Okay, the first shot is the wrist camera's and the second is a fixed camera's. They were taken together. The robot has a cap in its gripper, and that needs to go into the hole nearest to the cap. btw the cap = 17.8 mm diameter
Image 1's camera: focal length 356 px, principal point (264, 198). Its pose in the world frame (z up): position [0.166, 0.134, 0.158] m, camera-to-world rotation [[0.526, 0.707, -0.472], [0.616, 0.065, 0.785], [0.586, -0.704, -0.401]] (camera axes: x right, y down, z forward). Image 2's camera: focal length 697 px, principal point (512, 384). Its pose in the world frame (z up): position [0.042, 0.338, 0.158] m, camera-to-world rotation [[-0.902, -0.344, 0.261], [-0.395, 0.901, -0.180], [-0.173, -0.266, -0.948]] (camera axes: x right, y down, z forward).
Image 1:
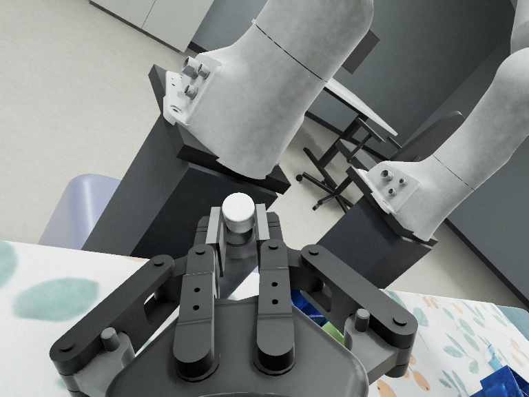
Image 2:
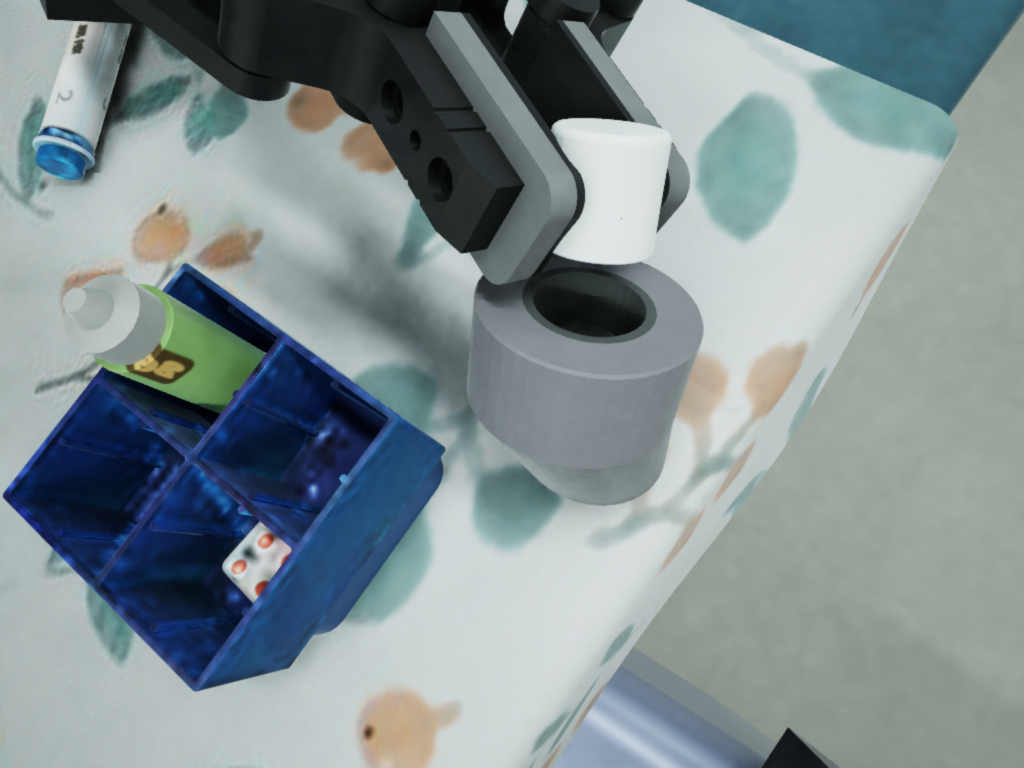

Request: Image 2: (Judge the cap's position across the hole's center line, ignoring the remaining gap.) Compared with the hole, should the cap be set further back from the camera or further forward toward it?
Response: Further back
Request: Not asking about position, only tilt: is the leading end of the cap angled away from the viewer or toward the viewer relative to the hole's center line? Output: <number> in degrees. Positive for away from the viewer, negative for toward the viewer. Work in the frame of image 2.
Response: -11
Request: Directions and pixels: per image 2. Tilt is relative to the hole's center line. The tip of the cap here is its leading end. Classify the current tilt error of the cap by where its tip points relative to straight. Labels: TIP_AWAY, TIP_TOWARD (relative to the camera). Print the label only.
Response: TIP_TOWARD
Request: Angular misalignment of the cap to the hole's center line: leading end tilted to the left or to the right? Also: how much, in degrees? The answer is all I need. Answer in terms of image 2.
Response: 4° right
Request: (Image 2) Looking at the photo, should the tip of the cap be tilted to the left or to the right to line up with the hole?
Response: To the left.
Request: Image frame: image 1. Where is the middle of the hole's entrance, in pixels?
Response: (236, 230)
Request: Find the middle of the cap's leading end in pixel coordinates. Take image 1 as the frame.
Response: (240, 219)
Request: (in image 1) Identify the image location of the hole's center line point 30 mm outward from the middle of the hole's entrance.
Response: (238, 201)
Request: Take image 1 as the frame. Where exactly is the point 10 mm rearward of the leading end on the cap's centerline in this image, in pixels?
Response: (239, 212)
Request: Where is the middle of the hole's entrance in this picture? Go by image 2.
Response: (589, 302)
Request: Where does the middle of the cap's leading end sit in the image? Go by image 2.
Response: (596, 247)
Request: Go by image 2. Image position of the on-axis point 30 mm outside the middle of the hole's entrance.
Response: (625, 129)
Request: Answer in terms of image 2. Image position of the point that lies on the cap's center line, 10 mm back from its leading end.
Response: (604, 183)
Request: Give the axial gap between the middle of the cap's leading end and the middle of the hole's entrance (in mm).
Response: 11.4
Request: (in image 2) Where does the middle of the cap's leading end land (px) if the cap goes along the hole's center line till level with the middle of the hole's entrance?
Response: (584, 306)
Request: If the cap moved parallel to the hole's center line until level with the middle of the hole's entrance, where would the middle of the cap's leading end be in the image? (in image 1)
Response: (239, 229)
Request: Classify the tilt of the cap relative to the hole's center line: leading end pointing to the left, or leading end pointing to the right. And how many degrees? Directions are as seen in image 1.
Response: 5° right
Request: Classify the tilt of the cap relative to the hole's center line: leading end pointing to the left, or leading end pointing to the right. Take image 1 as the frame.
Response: right
